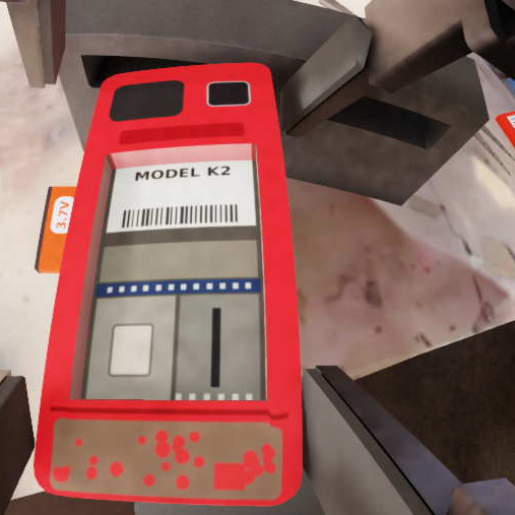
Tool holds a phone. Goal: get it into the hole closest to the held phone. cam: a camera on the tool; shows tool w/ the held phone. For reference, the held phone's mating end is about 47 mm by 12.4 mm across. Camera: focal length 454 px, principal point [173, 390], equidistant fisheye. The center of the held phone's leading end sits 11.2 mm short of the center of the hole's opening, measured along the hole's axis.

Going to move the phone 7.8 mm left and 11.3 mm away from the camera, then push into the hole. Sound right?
No. Swing the phone's back end 4 degrees left and 13 degrees away from the camera, pivoting on its leading end. Turn it 10 degrees clockwise, as seen from its back end. Then make that move, and guide it straight in.

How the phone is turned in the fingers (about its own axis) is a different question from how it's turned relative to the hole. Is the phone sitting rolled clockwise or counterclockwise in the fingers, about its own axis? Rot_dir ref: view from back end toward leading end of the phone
counterclockwise
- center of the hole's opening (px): [162, 76]
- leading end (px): [187, 82]
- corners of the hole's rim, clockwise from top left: [80, 55], [246, 69], [239, 102], [88, 87]
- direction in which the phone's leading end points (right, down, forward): [0.05, -0.96, 0.27]
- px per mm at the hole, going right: 3.1
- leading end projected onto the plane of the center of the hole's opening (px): [192, 58]
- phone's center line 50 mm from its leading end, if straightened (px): [159, 230]
